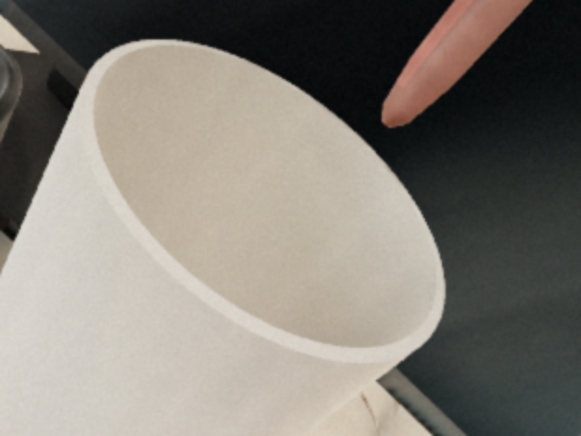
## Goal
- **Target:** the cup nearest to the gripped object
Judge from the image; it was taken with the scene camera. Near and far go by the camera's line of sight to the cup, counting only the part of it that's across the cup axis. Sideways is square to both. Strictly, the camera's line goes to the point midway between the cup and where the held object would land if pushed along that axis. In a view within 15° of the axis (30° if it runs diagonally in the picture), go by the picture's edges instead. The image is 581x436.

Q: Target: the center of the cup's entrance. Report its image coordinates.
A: [284, 158]
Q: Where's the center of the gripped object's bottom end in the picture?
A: [385, 124]
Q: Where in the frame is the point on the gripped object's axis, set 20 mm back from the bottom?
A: [451, 46]
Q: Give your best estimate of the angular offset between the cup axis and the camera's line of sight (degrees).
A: 62°
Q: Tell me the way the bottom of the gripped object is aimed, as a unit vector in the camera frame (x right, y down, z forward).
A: [-0.60, 0.77, 0.23]
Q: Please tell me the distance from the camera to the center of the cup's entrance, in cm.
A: 8.1 cm
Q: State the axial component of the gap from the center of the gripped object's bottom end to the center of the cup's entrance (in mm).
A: 12.9 mm
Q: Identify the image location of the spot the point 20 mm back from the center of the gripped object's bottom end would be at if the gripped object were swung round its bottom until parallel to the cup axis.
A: [451, 46]
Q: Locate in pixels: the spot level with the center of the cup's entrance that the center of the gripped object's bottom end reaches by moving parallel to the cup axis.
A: [348, 168]
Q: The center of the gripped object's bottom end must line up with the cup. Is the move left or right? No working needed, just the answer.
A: left
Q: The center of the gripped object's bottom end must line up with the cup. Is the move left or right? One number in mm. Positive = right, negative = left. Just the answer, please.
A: -11.3
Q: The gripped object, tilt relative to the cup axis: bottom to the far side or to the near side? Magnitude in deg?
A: near side, 9°
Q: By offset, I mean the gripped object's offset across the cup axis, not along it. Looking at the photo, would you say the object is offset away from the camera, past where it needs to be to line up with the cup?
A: Yes
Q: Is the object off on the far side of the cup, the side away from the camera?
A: Yes
